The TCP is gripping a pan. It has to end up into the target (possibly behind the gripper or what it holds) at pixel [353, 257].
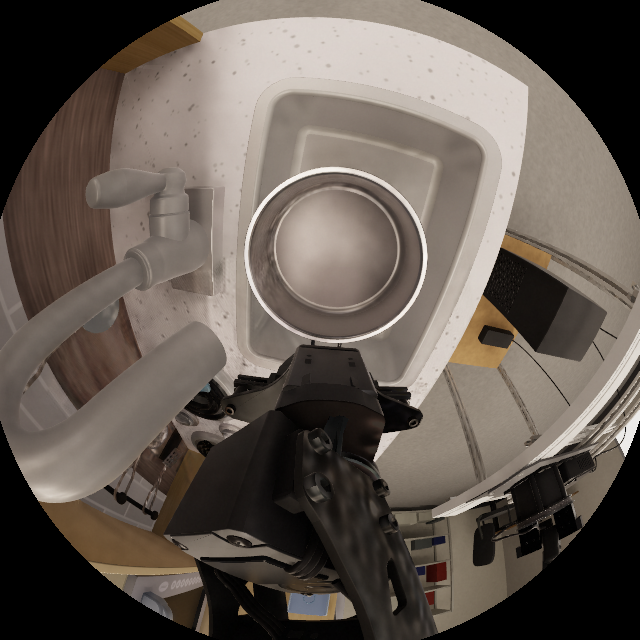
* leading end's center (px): (336, 251)
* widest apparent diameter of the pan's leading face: 132 px
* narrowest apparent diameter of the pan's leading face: 126 px
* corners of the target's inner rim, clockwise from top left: (274, 90), (489, 145), (397, 386), (247, 355)
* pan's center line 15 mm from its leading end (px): (335, 257)
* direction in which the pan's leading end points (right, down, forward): [0.09, -0.49, 0.87]
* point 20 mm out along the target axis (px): (353, 265)

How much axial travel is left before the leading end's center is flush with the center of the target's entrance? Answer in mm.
Hard to tell at this size: probably 18 to 36 mm. A closer look would help.
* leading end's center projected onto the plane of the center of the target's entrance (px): (338, 243)
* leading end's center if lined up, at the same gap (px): (353, 267)

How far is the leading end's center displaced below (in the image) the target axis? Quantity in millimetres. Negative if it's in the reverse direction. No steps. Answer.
-10

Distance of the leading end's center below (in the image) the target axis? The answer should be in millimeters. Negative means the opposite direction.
-10

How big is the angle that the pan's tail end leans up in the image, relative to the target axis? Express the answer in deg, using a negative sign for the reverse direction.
2
